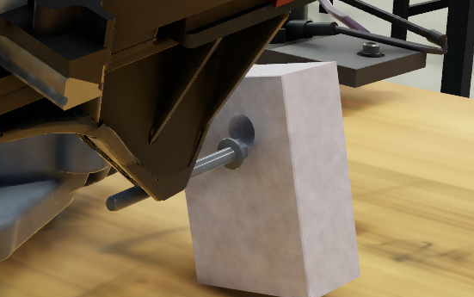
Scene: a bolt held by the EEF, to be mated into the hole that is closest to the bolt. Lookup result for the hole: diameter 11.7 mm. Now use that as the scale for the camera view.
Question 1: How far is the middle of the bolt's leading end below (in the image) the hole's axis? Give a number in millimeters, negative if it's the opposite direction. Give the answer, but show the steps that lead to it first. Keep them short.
Leading end at [241, 149], hole at [241, 131]
Gap along the axis ≈ 2.9 mm
Pushed straight in, it lands at [246, 147]
Its miss has a component of 17.3 px toward the bottom of the picture
Scale that way ≈ 3.03 px/mm
Offset = 17.3 / 3.03 = 5.7 mm
So: +5.7
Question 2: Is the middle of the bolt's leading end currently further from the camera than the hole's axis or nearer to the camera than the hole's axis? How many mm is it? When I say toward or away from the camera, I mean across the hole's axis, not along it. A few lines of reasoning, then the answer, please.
Leading end at [241, 149], hole at [241, 131]
Gap along the axis ≈ 2.9 mm
Pushed straight in, it lands at [246, 147]
Its miss has a component of 0.5 px nearer to the camera
Scale that way ≈ 2.15 px/mm
Offset = 0.5 / 2.15 = 0.2 mm
So: 0.2 mm nearer
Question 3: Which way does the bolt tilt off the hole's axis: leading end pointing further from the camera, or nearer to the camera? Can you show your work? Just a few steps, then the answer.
Leading end at [241, 149]
50 mm back along its center line: [134, 194]
If it were straight, that would be at [125, 185]
The difference has a component of 6.1 px nearer to the camera
At about 2.15 px/mm, that's 6.1 / 2.15 = 2.8 mm
Its rear end leans asin(2.8 / 50) = 3° that way, so its leading end points further from the camera
So: further
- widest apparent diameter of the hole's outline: 36 px
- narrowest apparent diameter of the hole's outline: 25 px
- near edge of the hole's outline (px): [253, 127]
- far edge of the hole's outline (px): [229, 134]
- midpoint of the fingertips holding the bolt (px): [144, 198]
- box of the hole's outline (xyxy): [228, 113, 254, 148]
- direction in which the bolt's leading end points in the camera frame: [0.60, -0.26, 0.76]
